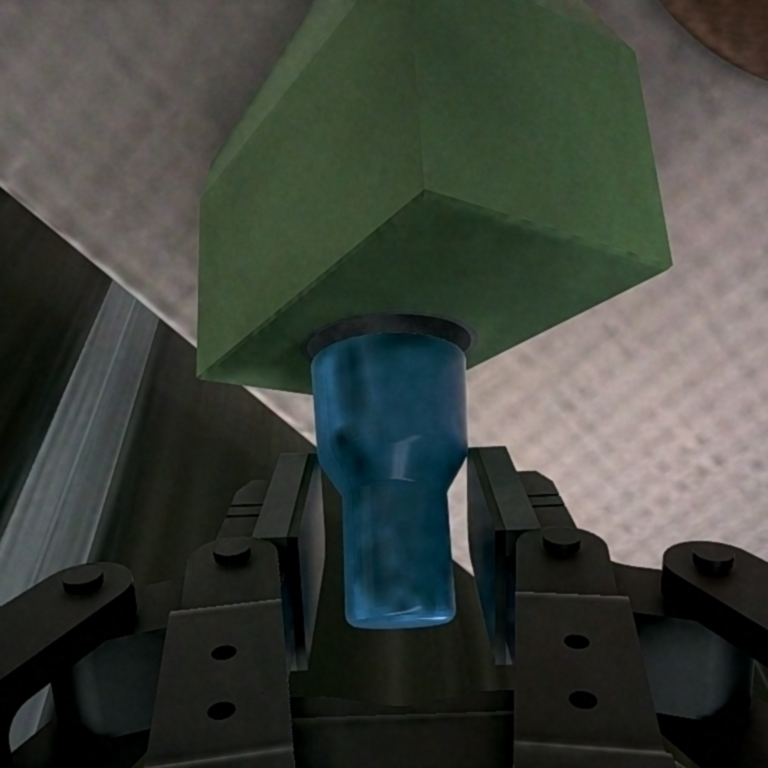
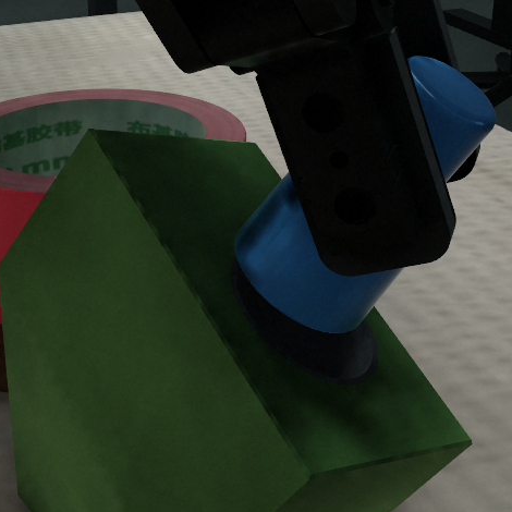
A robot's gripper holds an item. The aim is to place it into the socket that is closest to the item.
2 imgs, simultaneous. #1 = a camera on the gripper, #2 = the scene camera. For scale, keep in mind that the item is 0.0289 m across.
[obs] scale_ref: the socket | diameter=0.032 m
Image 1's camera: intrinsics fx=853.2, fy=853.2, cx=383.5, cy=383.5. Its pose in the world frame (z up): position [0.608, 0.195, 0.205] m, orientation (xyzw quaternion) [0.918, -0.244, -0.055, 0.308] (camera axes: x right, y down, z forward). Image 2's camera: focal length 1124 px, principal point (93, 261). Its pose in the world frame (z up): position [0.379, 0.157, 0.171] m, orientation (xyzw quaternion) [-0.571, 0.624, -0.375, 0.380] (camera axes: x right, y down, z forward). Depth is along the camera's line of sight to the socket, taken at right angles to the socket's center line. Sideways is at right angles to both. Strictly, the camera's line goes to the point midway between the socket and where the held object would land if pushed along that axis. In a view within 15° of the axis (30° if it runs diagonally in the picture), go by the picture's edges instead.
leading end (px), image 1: (388, 363)
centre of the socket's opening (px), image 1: (389, 346)
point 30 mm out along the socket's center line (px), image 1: (397, 497)
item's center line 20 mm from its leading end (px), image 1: (393, 466)
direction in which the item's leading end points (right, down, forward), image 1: [-0.04, -0.93, 0.36]
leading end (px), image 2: (298, 276)
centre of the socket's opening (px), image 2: (305, 312)
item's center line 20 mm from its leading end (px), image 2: (359, 202)
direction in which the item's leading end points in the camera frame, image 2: [-0.45, 0.68, 0.58]
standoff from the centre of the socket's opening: 6 mm
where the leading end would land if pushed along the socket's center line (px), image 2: (281, 295)
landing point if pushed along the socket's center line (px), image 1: (386, 336)

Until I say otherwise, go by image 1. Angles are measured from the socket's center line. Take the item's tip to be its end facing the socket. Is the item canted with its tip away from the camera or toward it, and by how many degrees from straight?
Tip away from the camera, 2°
